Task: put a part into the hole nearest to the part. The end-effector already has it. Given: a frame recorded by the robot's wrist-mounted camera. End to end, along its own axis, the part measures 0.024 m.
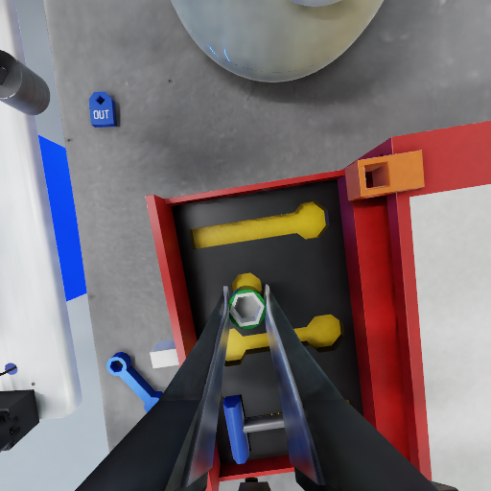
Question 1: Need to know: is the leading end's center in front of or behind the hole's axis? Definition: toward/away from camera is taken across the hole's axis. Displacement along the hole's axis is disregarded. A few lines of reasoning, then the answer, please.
Leading end at (246, 301), hole at (246, 288)
Gap along the axis ≈ 16.2 mm
Pushed straight in, it lands at (246, 292)
Its miss has a component of 4.5 px away from the viewer
Scale that way ≈ 1.2 px/mm
Offset = 4.5 / 1.2 = 3.8 mm
Final answer: Behind
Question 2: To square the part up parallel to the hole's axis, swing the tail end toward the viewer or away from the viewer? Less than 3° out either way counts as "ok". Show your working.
If it were straight, the part would be seen about 23° from end-on
It's seen about 10° from end-on
Its tail end leans 23 - 10 = 13° toward the viewer, so its leading end points away from the viewer
Final answer: Away
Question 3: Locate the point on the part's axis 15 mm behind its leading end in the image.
(246, 305)
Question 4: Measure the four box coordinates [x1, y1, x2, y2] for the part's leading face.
[231, 285, 262, 317]
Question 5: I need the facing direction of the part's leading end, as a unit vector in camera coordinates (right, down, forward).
[0.00, 0.14, 0.99]
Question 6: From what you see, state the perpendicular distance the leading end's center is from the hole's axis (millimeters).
3.7
